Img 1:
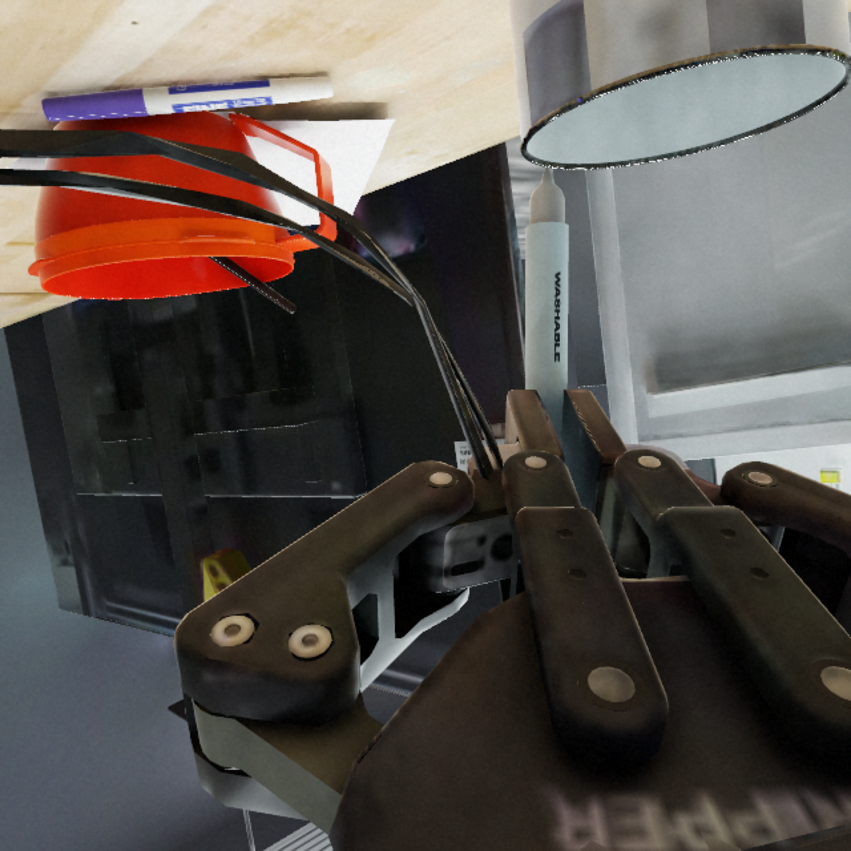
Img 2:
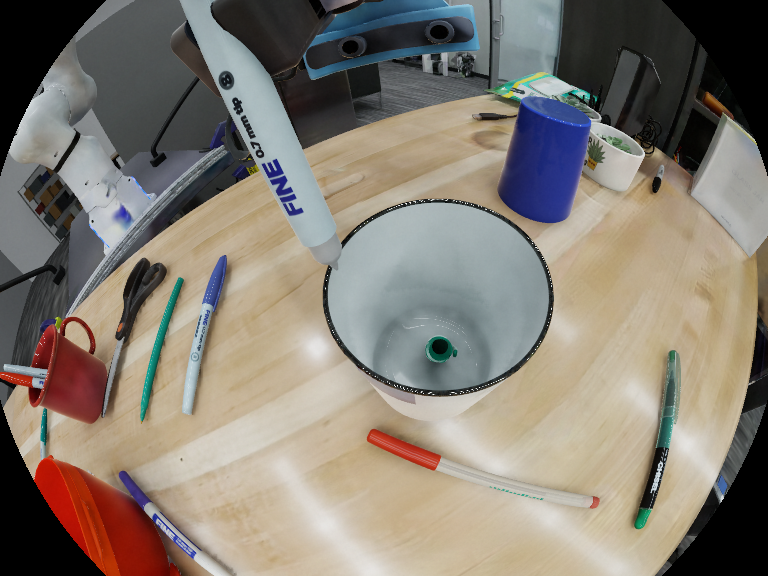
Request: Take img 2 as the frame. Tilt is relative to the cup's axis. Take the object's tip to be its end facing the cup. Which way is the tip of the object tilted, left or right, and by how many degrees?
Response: Right, 6 degrees
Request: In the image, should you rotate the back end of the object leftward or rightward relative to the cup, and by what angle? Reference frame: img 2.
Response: Rightward, 6°
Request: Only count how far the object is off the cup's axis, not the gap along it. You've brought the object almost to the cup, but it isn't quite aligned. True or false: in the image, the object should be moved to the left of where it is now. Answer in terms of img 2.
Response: False
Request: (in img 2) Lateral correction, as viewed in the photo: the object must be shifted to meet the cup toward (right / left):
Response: Right
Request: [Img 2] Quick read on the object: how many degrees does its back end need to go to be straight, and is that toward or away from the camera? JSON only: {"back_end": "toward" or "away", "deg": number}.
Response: {"back_end": "toward", "deg": 6}
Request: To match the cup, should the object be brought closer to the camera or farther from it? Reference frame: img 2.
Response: Closer
